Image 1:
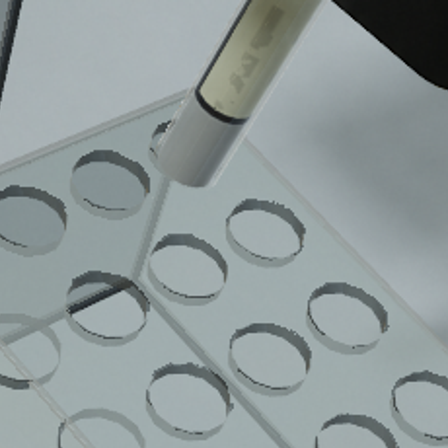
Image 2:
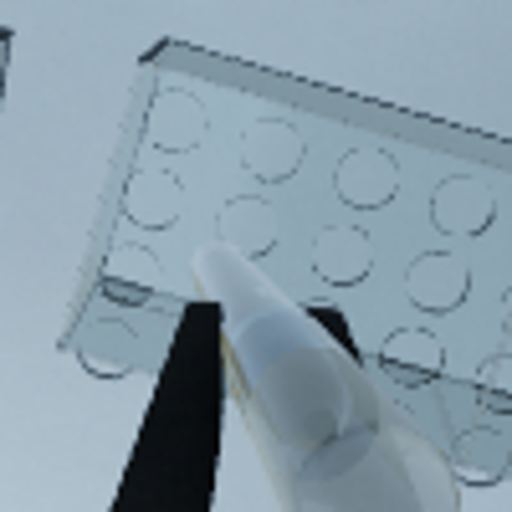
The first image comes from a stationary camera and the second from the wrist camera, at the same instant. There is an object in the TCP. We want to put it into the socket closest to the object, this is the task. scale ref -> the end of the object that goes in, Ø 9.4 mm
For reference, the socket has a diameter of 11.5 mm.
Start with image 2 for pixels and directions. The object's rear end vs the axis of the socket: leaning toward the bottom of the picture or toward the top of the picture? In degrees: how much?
10 degrees up

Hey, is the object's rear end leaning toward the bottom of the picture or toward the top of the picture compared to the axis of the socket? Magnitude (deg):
10 degrees up

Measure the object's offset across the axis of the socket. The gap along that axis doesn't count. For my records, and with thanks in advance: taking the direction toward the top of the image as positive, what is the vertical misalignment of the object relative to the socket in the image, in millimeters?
-2.2 mm

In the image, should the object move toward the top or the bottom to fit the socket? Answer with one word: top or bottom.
top

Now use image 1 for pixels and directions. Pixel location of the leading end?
(185, 166)

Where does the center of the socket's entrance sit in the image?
(188, 265)

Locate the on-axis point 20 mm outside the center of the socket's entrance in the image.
(221, 168)

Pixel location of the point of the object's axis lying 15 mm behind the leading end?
(233, 85)

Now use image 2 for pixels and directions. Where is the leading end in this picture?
(218, 267)

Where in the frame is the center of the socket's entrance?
(247, 227)

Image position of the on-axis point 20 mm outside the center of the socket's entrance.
(242, 256)

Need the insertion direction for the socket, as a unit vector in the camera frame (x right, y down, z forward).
[0.04, -0.14, 0.99]

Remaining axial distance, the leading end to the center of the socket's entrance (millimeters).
18.9 mm

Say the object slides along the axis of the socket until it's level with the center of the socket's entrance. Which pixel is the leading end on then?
(225, 239)

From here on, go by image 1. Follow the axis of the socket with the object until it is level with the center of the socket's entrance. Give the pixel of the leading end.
(156, 258)
